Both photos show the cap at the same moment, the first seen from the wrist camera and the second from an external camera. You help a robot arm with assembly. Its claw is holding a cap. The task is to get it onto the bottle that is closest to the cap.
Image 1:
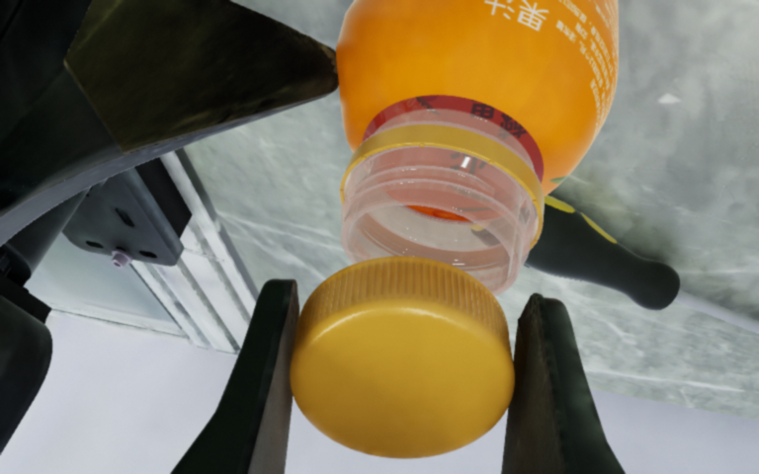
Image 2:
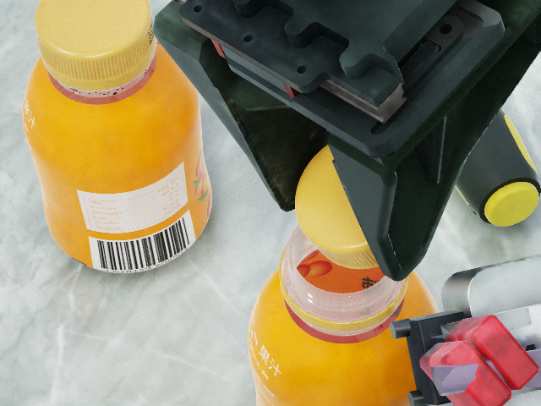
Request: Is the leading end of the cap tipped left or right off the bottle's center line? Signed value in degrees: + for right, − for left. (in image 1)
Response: -9

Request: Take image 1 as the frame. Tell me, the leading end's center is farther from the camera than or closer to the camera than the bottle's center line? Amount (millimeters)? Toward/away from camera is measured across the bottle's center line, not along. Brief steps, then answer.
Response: Image 1: leading end at (402, 340), bottle at (427, 258)
Image 2: leading end at (370, 207), bottle at (343, 249)
Let g be the gap along the axis, d the offset away from image 1's camera, and s the offset to the right in image 1
s ≈ -0.8 mm
In image 1 it looks 16.6 mm out along the axis: 0.85 g + 0.53 d = 16.6
In image 2 it looks 8.5 mm across the axis (right is positive): 0.73 d - 0.68 s = 8.5
Solving: g = 12.7 mm, d = 10.9 mm
Answer: farther, 10.9 mm

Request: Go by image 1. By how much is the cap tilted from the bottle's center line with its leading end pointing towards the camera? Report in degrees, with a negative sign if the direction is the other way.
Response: -23

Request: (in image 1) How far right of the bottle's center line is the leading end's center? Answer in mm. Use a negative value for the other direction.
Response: -0.8
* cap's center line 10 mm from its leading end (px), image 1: (401, 379)
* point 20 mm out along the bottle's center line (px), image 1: (403, 354)
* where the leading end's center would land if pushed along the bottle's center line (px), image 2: (370, 231)
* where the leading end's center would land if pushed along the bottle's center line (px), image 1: (416, 284)
